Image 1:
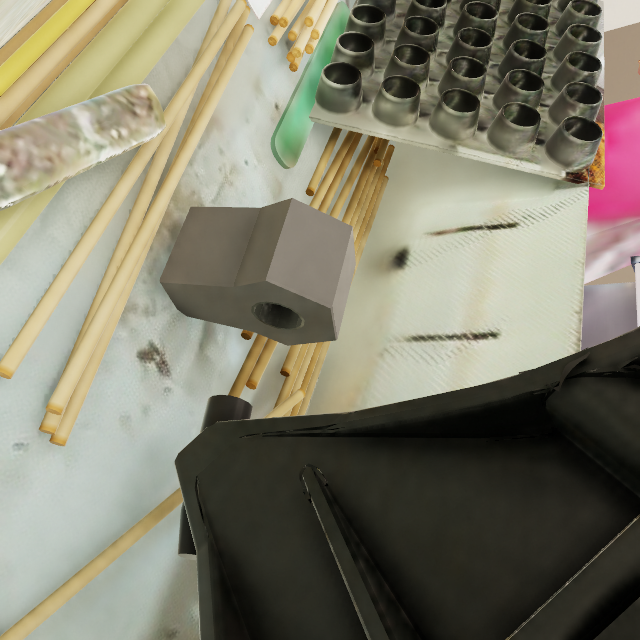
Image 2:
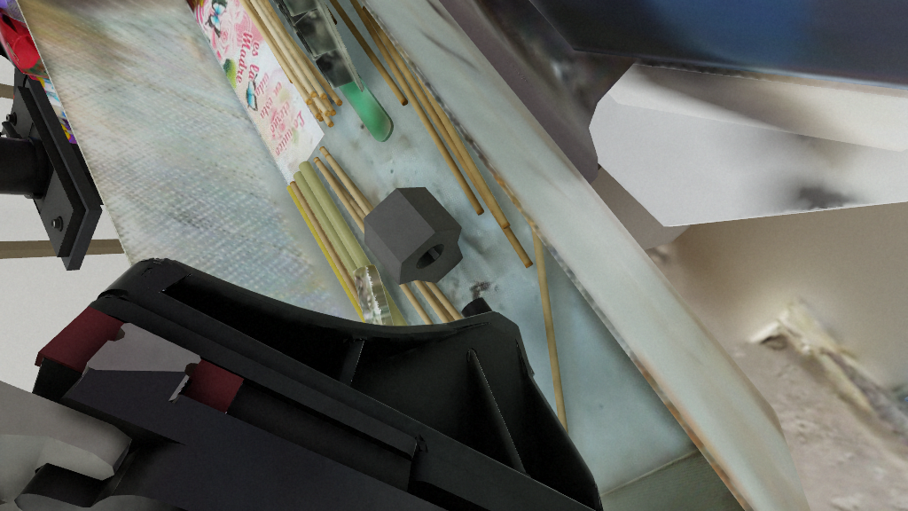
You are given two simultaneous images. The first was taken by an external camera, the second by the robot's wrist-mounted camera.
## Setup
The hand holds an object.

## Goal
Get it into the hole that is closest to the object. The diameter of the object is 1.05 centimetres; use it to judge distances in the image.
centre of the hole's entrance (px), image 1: (277, 316)
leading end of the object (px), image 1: (230, 404)
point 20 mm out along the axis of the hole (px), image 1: (255, 390)
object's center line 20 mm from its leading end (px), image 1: (210, 491)
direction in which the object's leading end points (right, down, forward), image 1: [0.12, -0.84, 0.52]
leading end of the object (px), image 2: (472, 306)
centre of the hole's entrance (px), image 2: (430, 256)
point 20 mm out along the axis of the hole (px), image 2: (462, 294)
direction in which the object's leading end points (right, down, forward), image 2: [-0.54, -0.72, 0.44]
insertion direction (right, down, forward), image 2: [-0.62, -0.71, 0.34]
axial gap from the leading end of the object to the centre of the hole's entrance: 24.7 mm
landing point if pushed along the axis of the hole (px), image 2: (432, 260)
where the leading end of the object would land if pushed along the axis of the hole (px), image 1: (259, 312)

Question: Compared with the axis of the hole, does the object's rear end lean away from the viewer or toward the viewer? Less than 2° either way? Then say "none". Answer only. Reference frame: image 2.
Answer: toward

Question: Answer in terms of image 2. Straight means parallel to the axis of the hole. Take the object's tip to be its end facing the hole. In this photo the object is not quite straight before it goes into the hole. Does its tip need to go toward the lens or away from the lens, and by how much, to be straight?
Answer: Toward the lens, 6°

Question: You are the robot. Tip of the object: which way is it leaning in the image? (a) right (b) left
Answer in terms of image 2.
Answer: a

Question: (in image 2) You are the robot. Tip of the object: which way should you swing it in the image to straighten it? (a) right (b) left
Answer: b

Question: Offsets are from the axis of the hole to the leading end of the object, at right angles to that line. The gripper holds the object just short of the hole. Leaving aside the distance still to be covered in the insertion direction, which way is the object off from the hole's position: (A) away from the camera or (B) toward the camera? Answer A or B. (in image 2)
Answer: A

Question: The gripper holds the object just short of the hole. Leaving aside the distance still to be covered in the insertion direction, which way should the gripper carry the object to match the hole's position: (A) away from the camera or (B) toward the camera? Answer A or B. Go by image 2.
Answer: B
